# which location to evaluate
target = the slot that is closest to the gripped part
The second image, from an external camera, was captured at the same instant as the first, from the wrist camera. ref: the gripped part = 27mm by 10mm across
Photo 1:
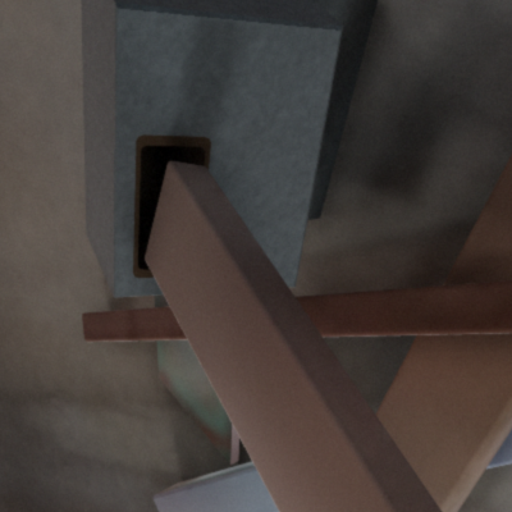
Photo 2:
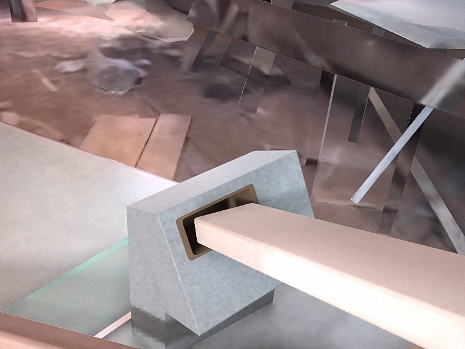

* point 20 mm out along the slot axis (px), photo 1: (195, 253)
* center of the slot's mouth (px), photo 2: (222, 220)
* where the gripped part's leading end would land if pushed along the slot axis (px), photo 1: (172, 209)
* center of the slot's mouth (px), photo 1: (170, 210)

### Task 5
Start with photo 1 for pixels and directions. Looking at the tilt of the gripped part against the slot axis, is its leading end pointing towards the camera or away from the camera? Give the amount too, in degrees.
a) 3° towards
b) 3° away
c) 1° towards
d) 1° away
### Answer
a
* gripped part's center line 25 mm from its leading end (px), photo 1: (210, 273)
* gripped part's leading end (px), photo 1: (175, 215)
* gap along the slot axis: 3 mm
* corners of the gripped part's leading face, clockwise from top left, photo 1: (168, 159), (208, 166), (181, 264), (143, 260)
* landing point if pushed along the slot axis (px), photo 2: (223, 221)

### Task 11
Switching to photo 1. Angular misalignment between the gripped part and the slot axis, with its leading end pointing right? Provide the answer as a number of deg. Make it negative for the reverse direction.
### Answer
-1
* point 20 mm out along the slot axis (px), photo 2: (250, 227)
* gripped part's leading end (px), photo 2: (226, 222)
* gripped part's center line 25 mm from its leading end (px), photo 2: (262, 234)

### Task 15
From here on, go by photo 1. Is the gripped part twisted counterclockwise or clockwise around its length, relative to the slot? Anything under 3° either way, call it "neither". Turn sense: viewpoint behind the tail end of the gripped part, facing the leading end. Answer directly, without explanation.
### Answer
clockwise

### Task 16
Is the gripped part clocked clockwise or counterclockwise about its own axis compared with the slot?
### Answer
clockwise
